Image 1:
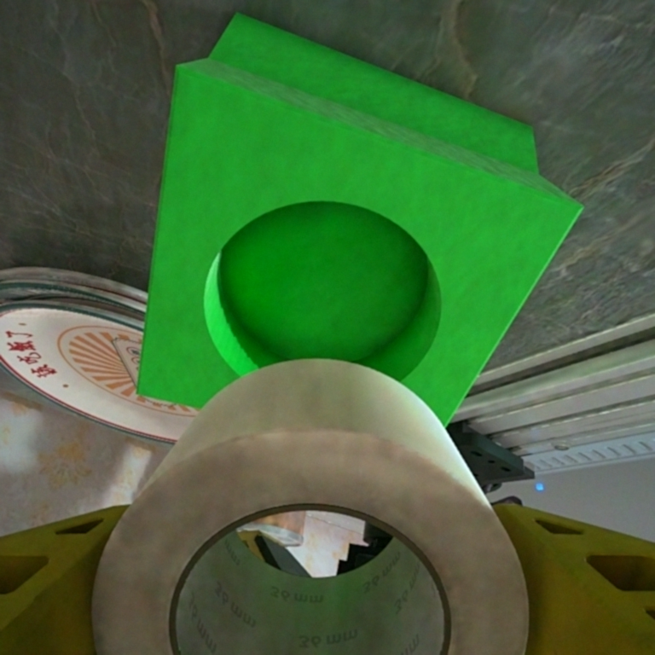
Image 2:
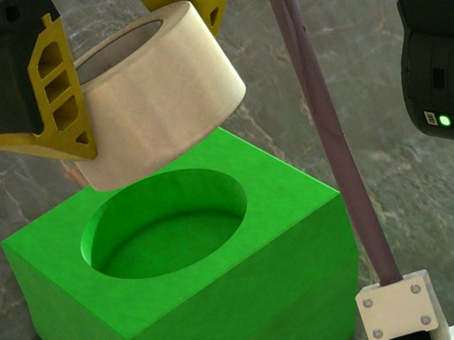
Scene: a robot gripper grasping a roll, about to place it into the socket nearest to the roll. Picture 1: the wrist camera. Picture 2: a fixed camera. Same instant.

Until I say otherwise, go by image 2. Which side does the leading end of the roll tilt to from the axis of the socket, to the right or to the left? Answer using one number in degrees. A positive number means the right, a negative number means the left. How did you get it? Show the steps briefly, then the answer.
Leading end at (168, 136)
30 mm back along its center line: (122, 68)
If it were straight, that would be at (143, 67)
The difference has a component of 19.6 px to the left
At about 2.83 px/mm, that's 19.6 / 2.83 = 6.9 mm
Its rear end leans asin(6.9 / 30) = 13° that way, so its leading end points to the right
Final answer: 13
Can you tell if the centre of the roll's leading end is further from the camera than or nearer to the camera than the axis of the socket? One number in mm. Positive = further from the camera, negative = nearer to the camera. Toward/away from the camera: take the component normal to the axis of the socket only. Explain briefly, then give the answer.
Image 2: leading end at (168, 136), socket at (163, 221)
Image 1: leading end at (316, 498), socket at (322, 317)
Let g be the gap along the axis, d the offset away from image 2's camera, and s the offset to the right in image 2
s ≈ 13.1 mm
In image 2 it looks 28.0 mm out along the axis: 0.83 g + 0.56 d - 0.01 s = 28.0
In image 1 it looks 41.4 mm out along the axis: 0.52 g - 0.67 d + 0.53 s = 41.4
Solving: g = 45.0 mm, d = -16.5 mm
Final answer: -16.5
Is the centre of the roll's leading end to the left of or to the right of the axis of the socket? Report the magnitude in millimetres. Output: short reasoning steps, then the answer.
Leading end at (168, 136), socket at (163, 221)
Gap along the axis ≈ 45.1 mm
Pushed straight in, it lands at (204, 232)
Its miss has a component of 34.2 px to the right
Scale that way ≈ 2.62 px/mm
Offset = 34.2 / 2.62 = 13.1 mm
Final answer: 13.1 mm right
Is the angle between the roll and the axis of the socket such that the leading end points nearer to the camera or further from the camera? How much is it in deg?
17° nearer
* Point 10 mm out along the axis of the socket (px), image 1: (321, 336)
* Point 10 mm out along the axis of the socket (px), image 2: (155, 201)
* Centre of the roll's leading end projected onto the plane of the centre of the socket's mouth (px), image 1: (320, 375)
